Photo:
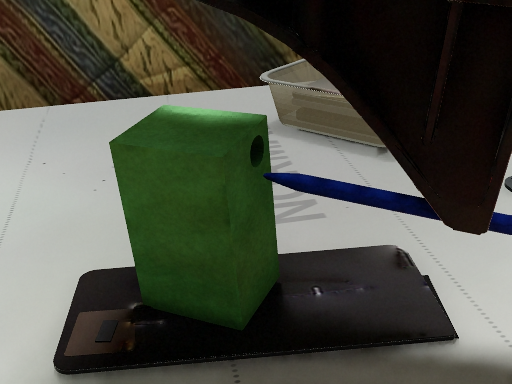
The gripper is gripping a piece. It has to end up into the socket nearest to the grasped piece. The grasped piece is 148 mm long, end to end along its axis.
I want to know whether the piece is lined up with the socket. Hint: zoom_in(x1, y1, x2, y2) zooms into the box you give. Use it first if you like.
zoom_in(210, 110, 350, 250)
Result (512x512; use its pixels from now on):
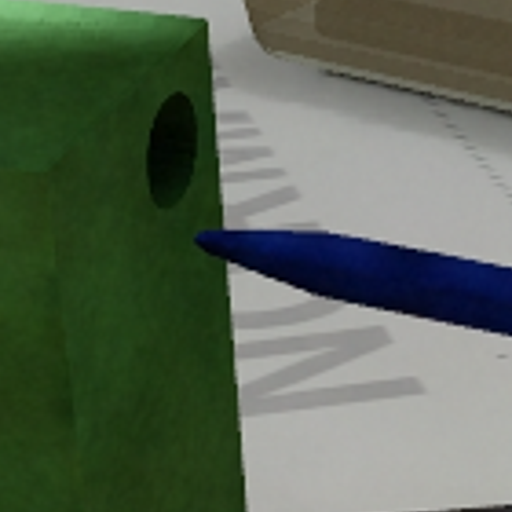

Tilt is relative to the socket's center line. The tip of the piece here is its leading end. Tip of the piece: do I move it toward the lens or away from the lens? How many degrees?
Away from the lens, 10°

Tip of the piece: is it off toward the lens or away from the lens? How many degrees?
Toward the lens, 10°

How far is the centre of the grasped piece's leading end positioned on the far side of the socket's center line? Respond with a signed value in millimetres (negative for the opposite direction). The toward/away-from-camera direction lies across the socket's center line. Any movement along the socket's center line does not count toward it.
-0.6

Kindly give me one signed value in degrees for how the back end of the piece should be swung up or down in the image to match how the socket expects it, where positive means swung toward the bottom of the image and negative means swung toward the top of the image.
-3°

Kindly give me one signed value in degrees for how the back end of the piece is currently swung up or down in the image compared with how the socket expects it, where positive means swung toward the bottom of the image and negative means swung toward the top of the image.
+3°
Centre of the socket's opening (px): x=172, y=151
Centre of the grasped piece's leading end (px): x=196, y=238
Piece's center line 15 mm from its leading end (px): x=347, y=268
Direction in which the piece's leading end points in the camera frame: [-0.95, -0.20, 0.24]
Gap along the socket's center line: 4.0 mm
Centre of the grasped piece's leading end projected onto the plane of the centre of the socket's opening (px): x=158, y=233
